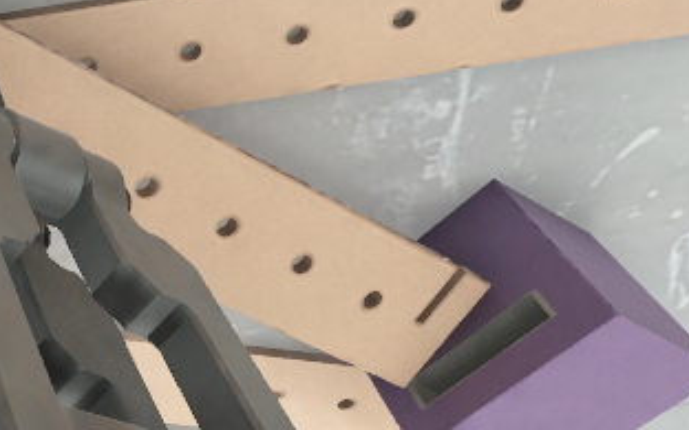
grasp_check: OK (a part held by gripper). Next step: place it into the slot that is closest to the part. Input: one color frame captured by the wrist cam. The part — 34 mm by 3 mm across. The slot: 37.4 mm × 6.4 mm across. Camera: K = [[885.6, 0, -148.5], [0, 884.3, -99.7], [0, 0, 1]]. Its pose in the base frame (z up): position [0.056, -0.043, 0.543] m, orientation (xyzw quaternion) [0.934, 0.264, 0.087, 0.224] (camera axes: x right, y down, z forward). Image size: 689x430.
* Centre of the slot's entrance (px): (477, 350)
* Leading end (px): (442, 332)
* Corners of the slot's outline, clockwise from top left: (409, 381), (530, 293), (550, 317), (425, 405)
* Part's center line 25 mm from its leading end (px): (374, 299)
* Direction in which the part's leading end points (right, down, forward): [0.84, 0.46, 0.28]
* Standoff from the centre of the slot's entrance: 3.7 mm
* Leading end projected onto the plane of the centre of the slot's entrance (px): (452, 337)
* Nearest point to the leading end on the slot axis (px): (467, 345)
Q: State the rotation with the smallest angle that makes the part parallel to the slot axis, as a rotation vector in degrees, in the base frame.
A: [0, 0, 0]
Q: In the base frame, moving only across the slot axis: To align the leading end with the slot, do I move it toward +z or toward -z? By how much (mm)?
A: 5.6 mm +z
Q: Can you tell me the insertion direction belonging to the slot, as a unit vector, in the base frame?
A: [1.00, 0.00, 0.00]
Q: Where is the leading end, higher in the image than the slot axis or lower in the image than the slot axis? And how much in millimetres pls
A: 0.3 mm higher
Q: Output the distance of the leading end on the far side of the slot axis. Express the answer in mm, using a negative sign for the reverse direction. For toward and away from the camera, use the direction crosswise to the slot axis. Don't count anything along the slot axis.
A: 6.4
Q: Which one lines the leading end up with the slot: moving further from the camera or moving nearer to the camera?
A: Nearer
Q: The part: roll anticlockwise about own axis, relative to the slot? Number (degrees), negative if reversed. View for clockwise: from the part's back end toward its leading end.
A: 12
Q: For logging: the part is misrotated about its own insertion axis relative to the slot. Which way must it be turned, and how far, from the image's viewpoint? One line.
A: clockwise 12 degrees
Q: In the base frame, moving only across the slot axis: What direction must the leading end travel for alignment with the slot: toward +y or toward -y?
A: +y
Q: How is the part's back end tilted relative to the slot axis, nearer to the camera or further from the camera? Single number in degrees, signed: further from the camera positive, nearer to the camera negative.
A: 0
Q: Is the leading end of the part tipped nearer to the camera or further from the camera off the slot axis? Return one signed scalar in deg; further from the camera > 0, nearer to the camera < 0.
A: 0
